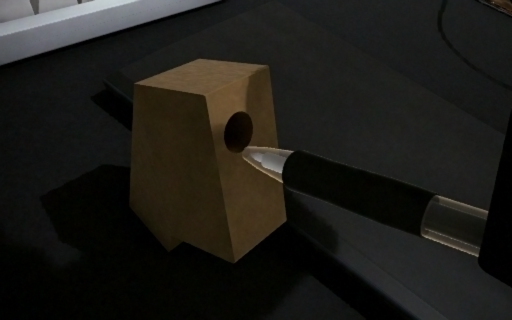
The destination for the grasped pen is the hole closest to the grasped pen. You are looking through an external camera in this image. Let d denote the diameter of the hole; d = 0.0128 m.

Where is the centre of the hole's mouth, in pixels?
(238, 132)
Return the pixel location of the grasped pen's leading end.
(246, 152)
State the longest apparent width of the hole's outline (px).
43 px
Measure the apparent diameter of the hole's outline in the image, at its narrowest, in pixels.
28 px
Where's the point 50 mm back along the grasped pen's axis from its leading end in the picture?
(408, 208)
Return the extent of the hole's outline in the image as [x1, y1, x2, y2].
[224, 111, 252, 153]
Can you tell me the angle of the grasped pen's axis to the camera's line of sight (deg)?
52.8°
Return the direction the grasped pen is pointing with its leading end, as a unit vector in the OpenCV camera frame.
[-0.77, -0.27, 0.58]
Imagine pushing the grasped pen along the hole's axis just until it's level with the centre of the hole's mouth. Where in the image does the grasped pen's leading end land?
(231, 148)
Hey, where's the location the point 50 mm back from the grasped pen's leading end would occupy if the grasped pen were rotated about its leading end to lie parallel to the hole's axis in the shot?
(409, 194)
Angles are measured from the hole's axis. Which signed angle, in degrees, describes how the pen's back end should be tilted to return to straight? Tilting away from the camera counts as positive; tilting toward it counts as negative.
-2.3°
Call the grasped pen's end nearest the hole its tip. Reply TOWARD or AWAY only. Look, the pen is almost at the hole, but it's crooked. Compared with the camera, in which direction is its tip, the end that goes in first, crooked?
TOWARD
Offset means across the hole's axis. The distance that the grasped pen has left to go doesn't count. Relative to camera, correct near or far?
Far
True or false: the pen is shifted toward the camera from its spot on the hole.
True
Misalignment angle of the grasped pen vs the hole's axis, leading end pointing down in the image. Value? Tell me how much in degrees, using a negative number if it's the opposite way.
-3.8
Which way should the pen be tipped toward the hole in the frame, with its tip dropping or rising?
dropping
